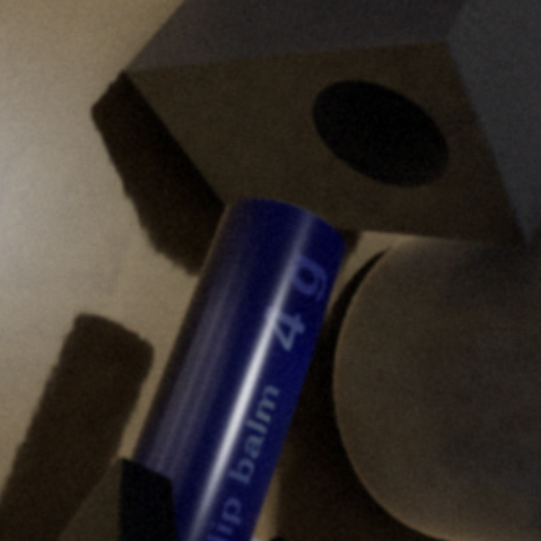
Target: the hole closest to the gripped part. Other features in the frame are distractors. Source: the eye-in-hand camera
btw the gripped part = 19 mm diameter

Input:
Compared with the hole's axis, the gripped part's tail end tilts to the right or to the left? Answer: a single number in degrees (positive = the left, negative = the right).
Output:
-11
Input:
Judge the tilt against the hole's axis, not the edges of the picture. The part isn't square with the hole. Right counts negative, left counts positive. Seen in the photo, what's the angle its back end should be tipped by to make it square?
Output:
11°
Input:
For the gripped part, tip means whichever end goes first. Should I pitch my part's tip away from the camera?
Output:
Yes.
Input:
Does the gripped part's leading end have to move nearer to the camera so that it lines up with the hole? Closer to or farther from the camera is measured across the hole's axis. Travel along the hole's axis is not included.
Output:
no
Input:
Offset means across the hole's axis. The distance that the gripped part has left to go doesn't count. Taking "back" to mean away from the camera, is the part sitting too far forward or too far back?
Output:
too far forward
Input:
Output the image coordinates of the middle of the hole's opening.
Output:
(378, 136)
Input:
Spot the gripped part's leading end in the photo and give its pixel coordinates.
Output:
(285, 229)
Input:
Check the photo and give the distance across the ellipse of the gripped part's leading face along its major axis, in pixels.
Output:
126
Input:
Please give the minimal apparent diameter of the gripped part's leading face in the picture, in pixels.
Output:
53
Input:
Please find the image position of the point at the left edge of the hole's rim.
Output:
(314, 99)
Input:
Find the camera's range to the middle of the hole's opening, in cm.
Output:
13.0 cm
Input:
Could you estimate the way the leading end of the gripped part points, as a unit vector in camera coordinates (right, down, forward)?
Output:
[0.31, -0.86, 0.41]
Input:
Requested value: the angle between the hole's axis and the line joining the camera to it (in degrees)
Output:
53
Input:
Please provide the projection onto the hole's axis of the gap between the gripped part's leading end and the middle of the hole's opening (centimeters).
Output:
2.47
